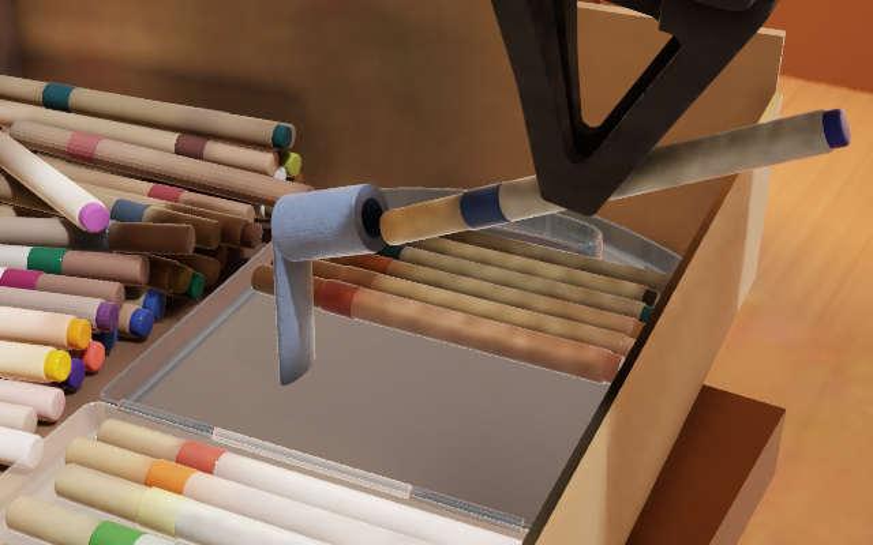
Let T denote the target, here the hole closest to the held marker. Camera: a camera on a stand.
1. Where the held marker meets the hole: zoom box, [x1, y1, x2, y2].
[320, 150, 500, 330]
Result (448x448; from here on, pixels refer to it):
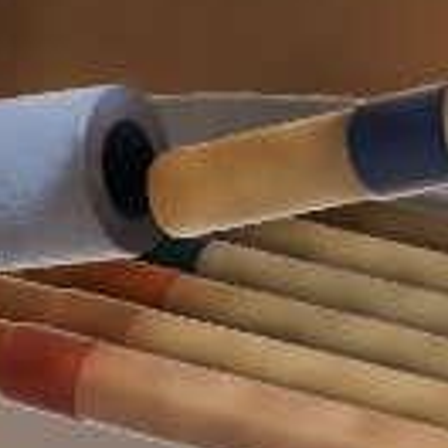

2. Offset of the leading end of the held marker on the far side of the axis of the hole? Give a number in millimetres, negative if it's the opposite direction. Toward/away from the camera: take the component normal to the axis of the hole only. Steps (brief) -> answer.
Leading end at (168, 196), hole at (130, 169)
Gap along the axis ≈ 4.4 mm
Pushed straight in, it lands at (135, 200)
Its miss has a component of 1.4 px farther from the camera
Scale that way ≈ 4.74 px/mm
Offset = 1.4 / 4.74 = 0.3 mm
Answer: +0.3

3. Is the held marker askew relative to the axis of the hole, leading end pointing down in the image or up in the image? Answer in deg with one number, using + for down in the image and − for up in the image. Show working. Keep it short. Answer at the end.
Leading end at (168, 196)
30 mm back along its center line: (401, 144)
If it were straight, that would be at (406, 167)
The difference has a component of 24.1 px up in the image
At about 9.36 px/mm, that's 24.1 / 9.36 = 2.6 mm
Its back end leans asin(2.6 / 30) = 5° that way, so its leading end points down in the image
Answer: +5
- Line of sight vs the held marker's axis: 58°
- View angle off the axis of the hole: 58°
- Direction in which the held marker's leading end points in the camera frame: [-0.85, 0.17, 0.50]
